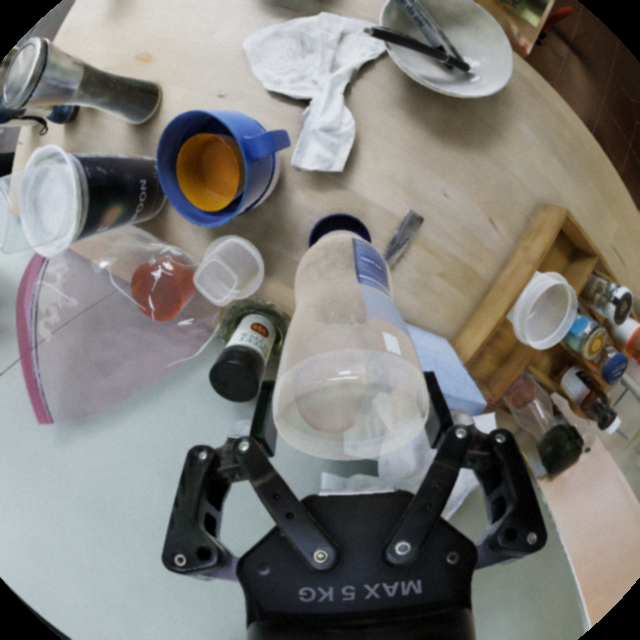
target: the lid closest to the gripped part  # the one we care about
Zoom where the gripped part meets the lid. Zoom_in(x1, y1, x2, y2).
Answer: zoom_in(230, 200, 520, 490)
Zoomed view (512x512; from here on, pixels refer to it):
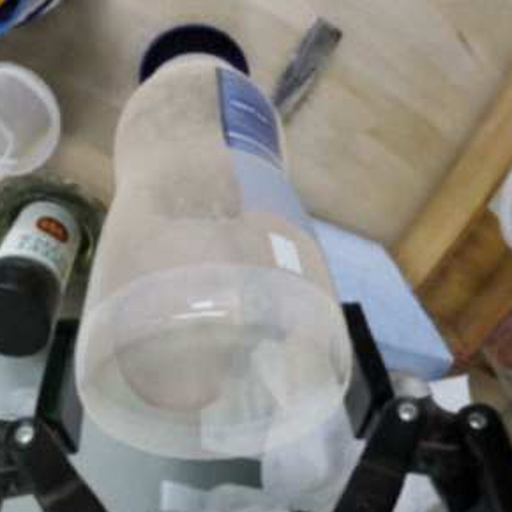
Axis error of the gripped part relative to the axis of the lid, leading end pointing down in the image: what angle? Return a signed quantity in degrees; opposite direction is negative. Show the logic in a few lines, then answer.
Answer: Leading end at (196, 101)
50 mm back along its center line: (199, 144)
If it were straight, that would be at (198, 125)
The difference has a component of 19.5 px down in the image
At about 1.92 px/mm, that's 19.5 / 1.92 = 10.2 mm
Its rear end leans asin(10.2 / 50) = 12° that way, so its leading end points up in the image
Answer: -12
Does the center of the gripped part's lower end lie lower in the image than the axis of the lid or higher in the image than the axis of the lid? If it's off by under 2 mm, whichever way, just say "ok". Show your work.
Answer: Leading end at (196, 101), lid at (194, 79)
Gap along the axis ≈ 7.8 mm
Pushed straight in, it lands at (195, 98)
Its miss has a component of 19.8 px down in the image
Scale that way ≈ 1.62 px/mm
Offset = 19.8 / 1.62 = 12.2 mm
Answer: lower
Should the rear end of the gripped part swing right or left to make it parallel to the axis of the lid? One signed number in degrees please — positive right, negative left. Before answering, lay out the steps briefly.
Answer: Leading end at (196, 101)
50 mm back along its center line: (199, 144)
If it were straight, that would be at (198, 125)
The difference has a component of 1.5 px right
At about 2.01 px/mm, that's 1.5 / 2.01 = 0.7 mm
Its rear end leans asin(0.7 / 50) = 1° that way, so its leading end points left
Answer: -1
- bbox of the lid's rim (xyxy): [142, 27, 246, 128]
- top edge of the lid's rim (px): (195, 27)
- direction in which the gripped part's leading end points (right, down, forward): [0.03, -0.61, 0.79]
